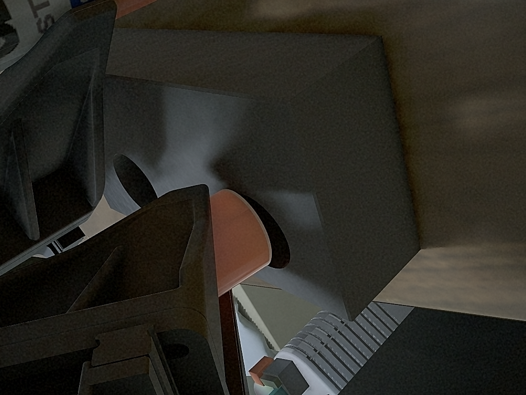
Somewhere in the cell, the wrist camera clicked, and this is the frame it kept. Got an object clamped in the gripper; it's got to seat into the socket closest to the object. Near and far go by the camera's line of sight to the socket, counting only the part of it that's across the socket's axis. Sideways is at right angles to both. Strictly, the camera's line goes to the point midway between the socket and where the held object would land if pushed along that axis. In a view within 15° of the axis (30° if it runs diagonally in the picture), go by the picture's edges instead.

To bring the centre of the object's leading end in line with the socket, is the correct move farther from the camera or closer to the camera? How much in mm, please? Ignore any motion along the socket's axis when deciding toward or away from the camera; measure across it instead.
1.5 mm closer
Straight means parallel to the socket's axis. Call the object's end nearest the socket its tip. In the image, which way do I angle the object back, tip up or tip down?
Tip up
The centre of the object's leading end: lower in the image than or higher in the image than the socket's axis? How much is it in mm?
3.2 mm higher
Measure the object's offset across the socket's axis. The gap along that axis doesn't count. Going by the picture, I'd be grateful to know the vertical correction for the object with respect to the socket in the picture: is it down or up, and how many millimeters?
Down, 3.2 mm
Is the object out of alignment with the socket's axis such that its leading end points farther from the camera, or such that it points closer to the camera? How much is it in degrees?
1° closer
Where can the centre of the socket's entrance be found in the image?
[255, 231]
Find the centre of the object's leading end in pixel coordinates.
[243, 228]
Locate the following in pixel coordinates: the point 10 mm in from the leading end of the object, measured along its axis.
[217, 244]
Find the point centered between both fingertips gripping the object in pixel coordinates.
[198, 231]
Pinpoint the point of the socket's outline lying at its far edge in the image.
[240, 243]
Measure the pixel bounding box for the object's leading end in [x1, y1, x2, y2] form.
[216, 188, 272, 266]
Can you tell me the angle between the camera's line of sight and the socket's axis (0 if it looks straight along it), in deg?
64
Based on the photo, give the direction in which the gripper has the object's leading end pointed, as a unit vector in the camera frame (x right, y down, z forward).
[0.76, -0.45, 0.47]
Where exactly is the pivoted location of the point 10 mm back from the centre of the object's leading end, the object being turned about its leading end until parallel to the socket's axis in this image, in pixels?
[220, 247]
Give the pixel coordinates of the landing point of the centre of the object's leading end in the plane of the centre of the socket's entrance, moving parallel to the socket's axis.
[247, 224]
